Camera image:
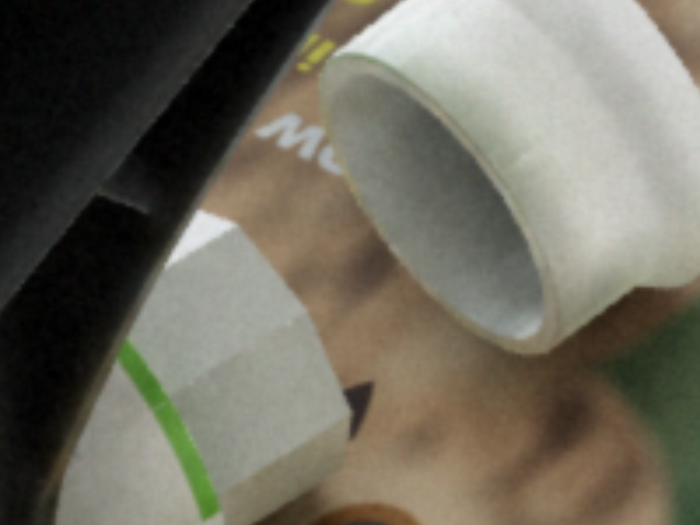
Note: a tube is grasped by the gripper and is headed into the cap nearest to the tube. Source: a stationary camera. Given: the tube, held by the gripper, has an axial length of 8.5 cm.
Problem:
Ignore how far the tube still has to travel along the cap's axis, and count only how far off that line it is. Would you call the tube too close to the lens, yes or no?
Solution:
No
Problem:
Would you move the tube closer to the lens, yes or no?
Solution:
Yes
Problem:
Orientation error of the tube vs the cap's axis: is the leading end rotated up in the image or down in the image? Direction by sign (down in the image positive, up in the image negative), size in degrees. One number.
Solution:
5
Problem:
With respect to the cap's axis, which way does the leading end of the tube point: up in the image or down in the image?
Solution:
Down
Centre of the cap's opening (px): [436, 206]
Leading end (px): [265, 336]
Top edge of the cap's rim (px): [339, 76]
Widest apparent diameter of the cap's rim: 322 px
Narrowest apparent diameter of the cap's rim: 116 px
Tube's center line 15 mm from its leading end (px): [109, 431]
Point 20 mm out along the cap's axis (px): [245, 351]
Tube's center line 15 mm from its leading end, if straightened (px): [120, 446]
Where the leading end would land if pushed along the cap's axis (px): [420, 219]
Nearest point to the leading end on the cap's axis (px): [279, 324]
